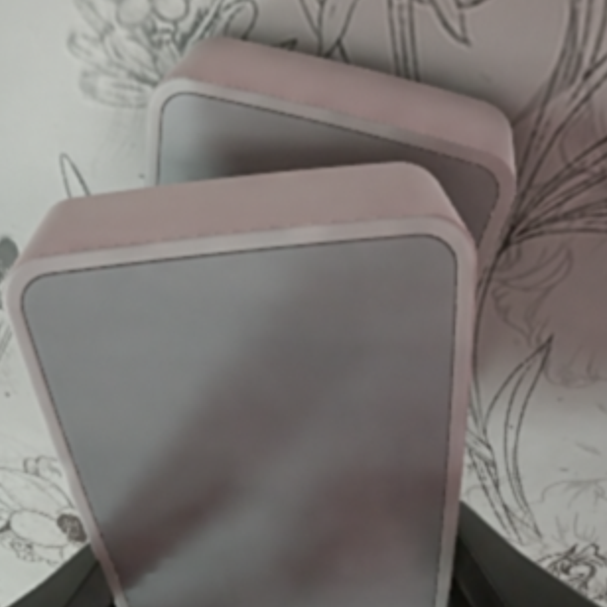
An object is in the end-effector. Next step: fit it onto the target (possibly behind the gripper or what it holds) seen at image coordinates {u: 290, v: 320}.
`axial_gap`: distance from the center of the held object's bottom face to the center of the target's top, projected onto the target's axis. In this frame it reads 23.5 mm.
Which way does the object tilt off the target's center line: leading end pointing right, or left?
Left
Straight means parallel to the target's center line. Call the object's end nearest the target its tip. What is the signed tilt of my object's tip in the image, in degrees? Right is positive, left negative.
-12°
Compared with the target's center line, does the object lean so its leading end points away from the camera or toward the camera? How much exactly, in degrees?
Away, 14°
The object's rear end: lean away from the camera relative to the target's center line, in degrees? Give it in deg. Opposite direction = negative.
-14
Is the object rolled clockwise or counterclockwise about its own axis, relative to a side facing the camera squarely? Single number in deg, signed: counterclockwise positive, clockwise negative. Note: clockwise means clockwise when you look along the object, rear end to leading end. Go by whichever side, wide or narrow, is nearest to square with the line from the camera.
5
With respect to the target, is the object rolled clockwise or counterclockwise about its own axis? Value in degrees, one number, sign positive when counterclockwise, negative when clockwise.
15
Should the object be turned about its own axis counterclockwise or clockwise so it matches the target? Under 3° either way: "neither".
Clockwise
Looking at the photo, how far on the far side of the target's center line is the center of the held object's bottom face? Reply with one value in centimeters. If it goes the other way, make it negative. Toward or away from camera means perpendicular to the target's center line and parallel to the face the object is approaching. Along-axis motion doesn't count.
0.4
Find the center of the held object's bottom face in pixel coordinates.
(265, 418)
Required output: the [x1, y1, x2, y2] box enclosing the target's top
[136, 66, 532, 490]
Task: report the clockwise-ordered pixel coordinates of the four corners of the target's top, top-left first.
(146, 66), (532, 164), (385, 490), (136, 421)
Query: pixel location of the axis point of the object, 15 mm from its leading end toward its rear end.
(266, 472)
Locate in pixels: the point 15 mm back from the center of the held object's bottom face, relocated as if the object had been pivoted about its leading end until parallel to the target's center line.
(245, 480)
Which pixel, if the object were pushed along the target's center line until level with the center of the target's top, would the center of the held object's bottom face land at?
(290, 334)
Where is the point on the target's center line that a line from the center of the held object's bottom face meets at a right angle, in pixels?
(264, 403)
